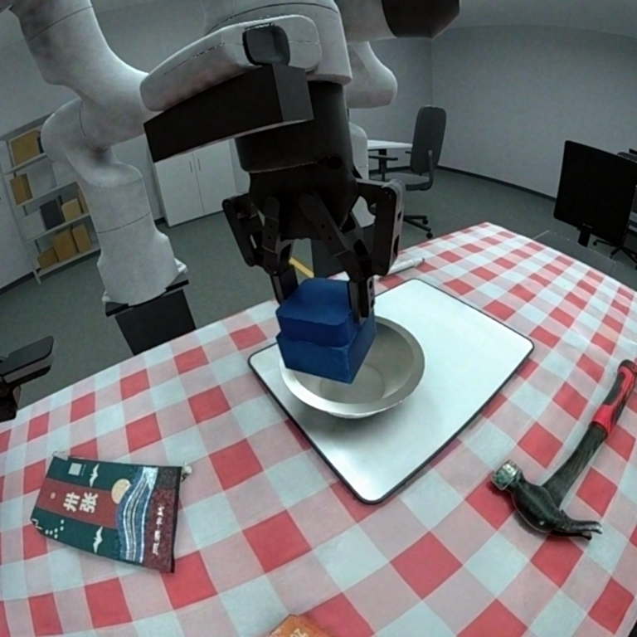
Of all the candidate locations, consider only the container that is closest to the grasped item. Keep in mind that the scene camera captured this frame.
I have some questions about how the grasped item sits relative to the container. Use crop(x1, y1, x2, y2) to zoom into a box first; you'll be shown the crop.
crop(200, 200, 510, 510)
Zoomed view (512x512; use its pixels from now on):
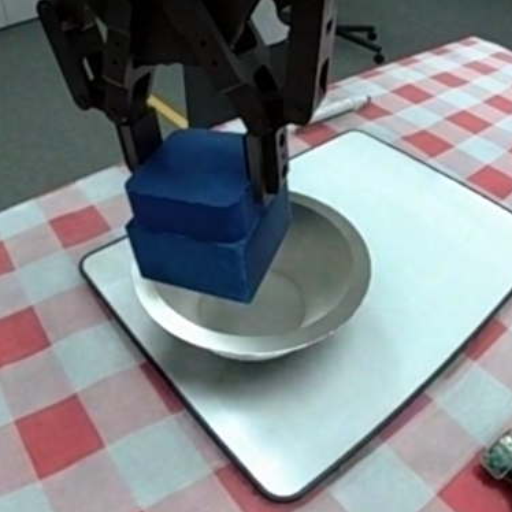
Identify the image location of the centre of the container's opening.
(251, 256)
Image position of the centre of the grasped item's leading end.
(218, 251)
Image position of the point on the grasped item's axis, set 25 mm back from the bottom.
(211, 216)
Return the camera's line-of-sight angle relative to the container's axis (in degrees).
47
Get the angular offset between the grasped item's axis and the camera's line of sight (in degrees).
48
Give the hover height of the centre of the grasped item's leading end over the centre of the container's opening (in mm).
9
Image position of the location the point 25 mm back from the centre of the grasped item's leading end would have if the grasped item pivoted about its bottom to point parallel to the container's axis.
(216, 215)
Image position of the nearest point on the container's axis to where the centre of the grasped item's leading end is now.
(251, 244)
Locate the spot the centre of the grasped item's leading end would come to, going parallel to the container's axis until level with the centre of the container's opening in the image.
(218, 263)
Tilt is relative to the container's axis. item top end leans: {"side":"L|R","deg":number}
{"side":"L","deg":6}
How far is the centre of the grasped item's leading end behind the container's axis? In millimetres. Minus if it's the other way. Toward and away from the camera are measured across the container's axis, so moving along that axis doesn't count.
-5
